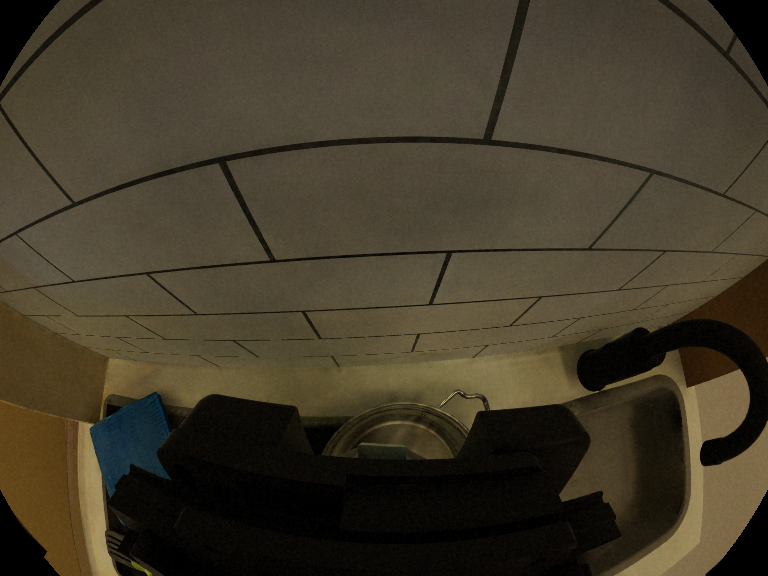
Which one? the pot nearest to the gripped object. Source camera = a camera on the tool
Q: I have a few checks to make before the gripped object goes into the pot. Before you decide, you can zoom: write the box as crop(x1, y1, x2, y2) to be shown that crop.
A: crop(190, 190, 550, 550)
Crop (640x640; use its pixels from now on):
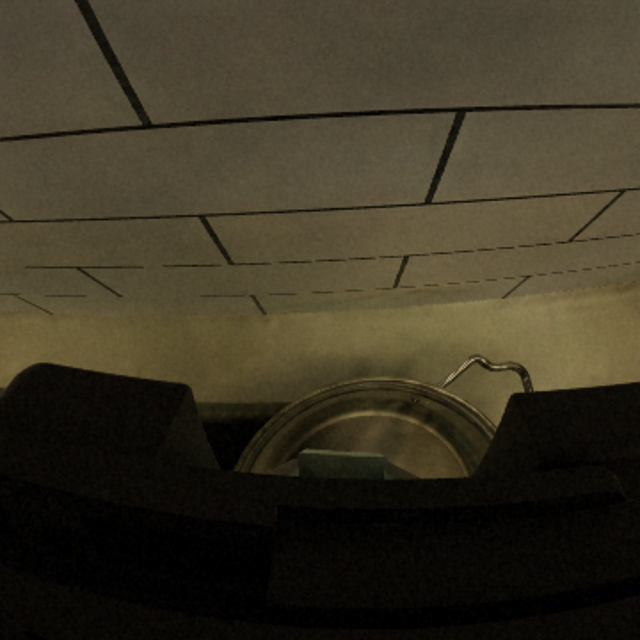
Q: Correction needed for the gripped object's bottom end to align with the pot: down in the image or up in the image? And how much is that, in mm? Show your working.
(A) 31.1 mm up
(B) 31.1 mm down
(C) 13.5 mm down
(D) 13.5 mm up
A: Leading end at x=340, y=487, pot at x=379, y=523
Gap along the axis ≈ 7.4 mm
Pushed straight in, it lands at x=340, y=484
Its miss has a component of 39.1 px up in the image
Scale that way ≈ 2.89 px/mm
Offset = 39.1 / 2.89 = 13.5 mm
So: C
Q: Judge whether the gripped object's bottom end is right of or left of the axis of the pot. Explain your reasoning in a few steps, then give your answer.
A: Leading end at x=340, y=487, pot at x=379, y=523
Gap along the axis ≈ 7.4 mm
Pushed straight in, it lands at x=340, y=484
Its miss has a component of 38.2 px left
Scale that way ≈ 3.12 px/mm
Offset = 38.2 / 3.12 = 12.2 mm
So: Left
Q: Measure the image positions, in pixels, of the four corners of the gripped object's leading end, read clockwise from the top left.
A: x=303, y=448, x=381, y=452, x=378, y=524, x=299, y=520
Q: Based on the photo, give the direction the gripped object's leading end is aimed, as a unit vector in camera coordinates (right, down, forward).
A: [-0.01, 0.45, 0.90]
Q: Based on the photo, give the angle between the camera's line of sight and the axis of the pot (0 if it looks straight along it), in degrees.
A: 12 degrees
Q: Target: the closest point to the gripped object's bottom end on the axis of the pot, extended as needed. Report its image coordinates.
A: x=380, y=527
